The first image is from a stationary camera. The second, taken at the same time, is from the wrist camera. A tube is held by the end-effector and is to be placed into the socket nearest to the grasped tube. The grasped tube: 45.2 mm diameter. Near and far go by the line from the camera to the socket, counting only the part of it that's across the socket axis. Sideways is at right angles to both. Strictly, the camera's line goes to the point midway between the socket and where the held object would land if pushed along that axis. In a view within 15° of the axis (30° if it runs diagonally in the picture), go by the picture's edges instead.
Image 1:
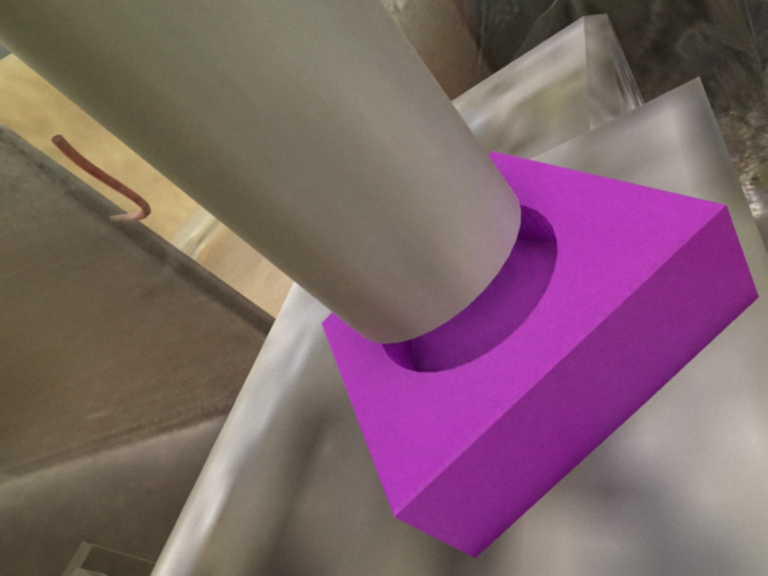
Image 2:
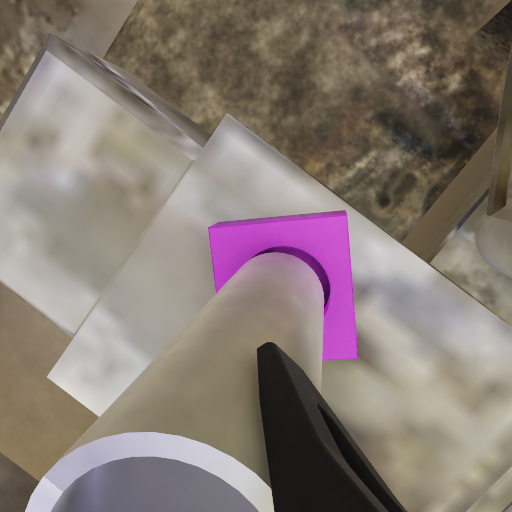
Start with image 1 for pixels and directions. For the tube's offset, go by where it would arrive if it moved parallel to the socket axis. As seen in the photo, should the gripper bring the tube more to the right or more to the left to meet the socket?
It should bring it more to the right.
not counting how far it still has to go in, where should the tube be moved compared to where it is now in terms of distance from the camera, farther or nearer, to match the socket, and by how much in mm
nearer, 3 mm
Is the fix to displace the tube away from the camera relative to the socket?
No
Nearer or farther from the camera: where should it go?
nearer
